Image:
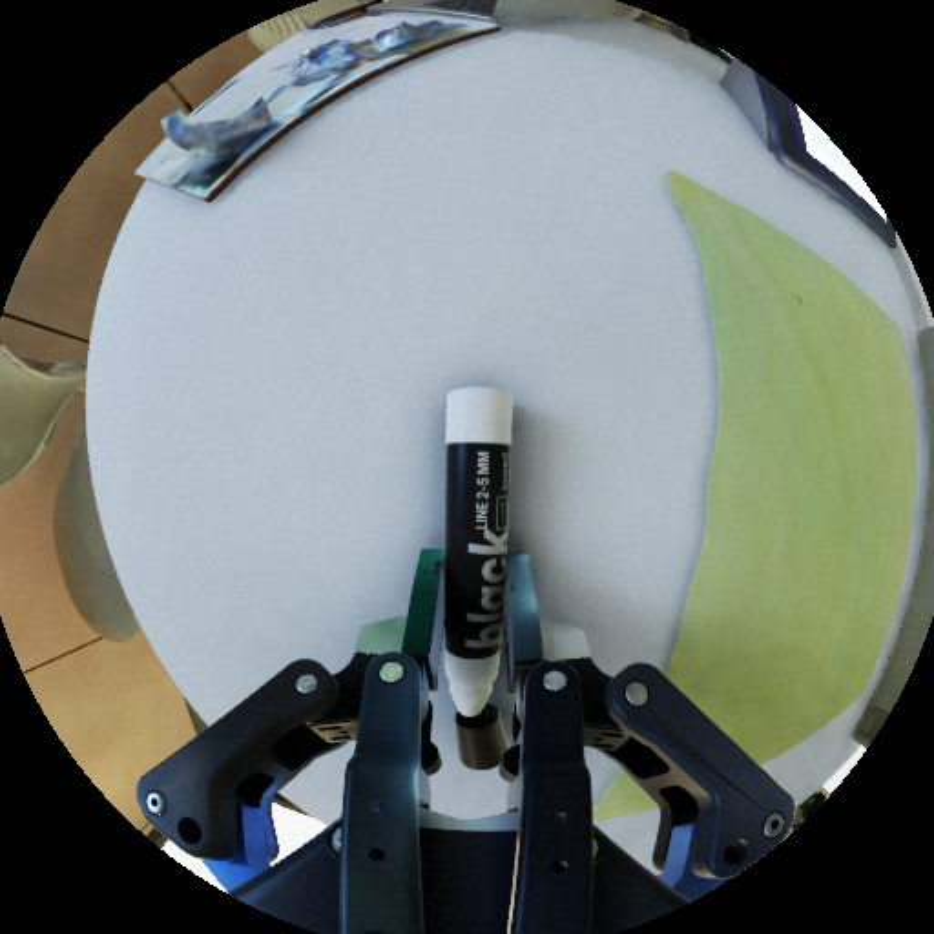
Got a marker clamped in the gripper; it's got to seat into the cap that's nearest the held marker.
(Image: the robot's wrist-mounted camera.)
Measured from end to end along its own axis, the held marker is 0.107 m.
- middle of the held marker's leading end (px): (470, 709)
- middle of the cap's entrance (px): (476, 715)
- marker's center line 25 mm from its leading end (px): (472, 654)
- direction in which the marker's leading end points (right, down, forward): [-0.02, 1.00, -0.01]
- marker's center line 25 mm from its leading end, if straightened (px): (459, 654)
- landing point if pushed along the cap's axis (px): (471, 716)

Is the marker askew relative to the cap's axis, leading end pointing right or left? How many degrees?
9.4° left

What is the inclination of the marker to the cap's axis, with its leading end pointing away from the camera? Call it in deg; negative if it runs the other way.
1.3

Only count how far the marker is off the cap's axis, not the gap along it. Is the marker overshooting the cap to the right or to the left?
left
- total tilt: 9.5°
